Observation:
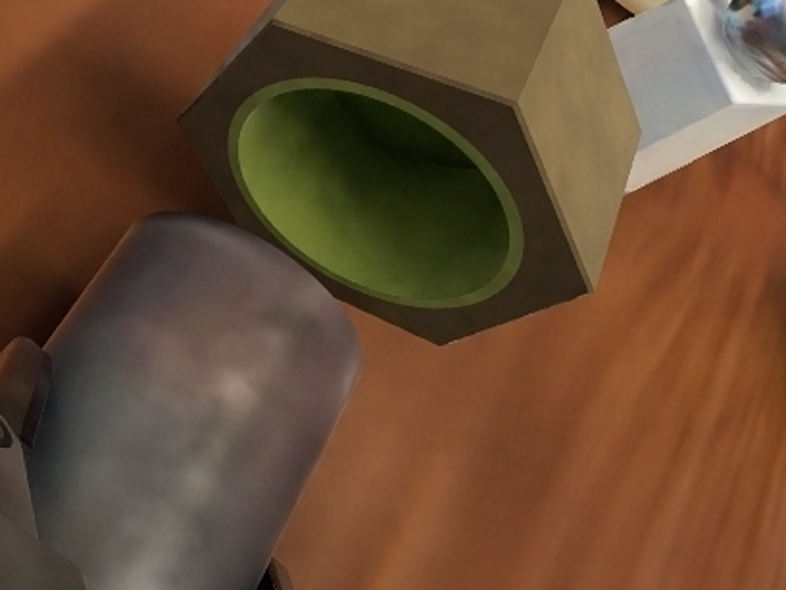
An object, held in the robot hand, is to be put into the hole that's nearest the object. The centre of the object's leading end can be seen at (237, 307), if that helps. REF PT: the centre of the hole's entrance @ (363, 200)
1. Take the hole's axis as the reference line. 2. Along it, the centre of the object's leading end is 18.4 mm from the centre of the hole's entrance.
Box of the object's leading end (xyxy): [125, 209, 363, 396]
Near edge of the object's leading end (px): (271, 243)
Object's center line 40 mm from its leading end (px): (105, 525)
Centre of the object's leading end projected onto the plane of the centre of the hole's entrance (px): (285, 229)
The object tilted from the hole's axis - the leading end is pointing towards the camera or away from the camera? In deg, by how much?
0°
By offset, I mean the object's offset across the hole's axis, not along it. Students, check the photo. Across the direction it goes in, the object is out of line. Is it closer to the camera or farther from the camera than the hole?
Farther
